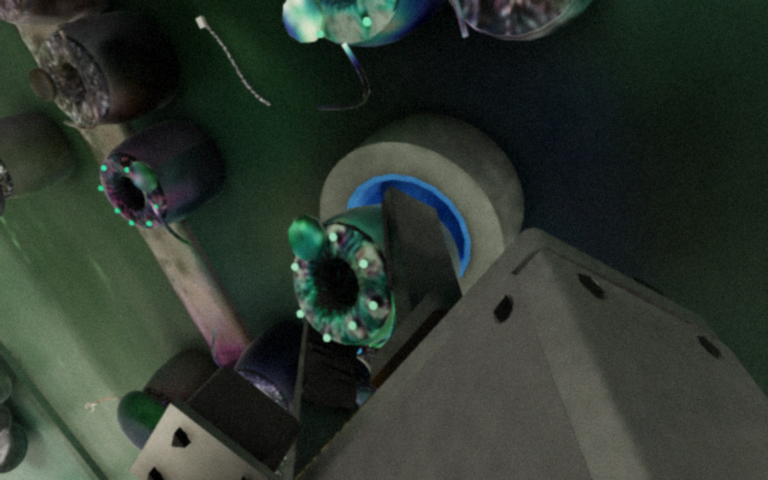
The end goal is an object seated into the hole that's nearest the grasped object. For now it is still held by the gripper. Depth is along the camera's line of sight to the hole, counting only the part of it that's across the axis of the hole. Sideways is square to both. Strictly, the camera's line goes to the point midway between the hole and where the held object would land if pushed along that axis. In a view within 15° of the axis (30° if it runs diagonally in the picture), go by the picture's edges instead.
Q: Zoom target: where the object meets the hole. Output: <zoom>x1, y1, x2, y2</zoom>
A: <zoom>230, 80, 590, 440</zoom>
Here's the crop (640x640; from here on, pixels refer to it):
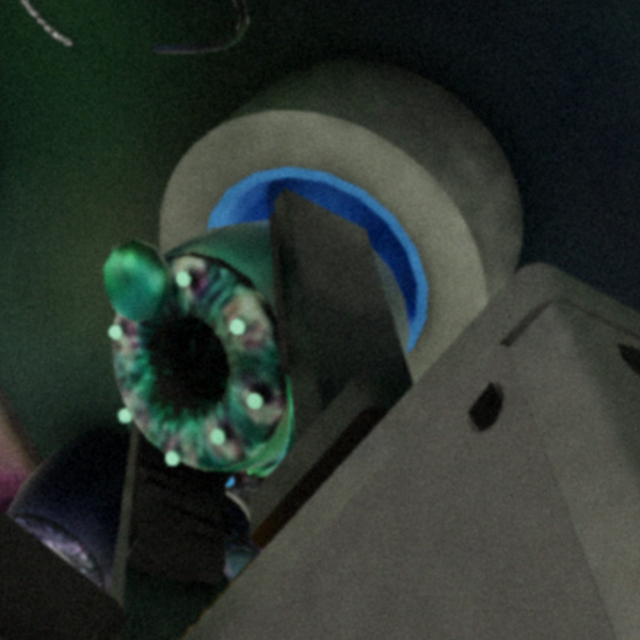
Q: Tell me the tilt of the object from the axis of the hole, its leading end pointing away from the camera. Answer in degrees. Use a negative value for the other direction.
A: 11
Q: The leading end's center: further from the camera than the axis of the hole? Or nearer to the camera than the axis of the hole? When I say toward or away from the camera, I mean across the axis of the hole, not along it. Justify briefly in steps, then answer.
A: Leading end at (318, 324), hole at (310, 279)
Gap along the axis ≈ 9.6 mm
Pushed straight in, it lands at (333, 303)
Its miss has a component of 5.2 px further from the camera
Scale that way ≈ 3.23 px/mm
Offset = 5.2 / 3.23 = 1.6 mm
Answer: Further
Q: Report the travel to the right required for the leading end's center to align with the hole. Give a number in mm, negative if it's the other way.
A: -7.9
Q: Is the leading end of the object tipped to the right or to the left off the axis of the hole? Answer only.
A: Right
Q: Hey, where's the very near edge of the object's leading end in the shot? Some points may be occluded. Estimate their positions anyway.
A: (382, 253)
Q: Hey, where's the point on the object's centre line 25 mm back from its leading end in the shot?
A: (255, 343)
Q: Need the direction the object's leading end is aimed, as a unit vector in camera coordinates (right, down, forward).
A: [0.57, -0.13, 0.81]
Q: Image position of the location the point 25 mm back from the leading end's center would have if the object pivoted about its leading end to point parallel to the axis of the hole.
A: (272, 385)
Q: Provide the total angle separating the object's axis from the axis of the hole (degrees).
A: 22
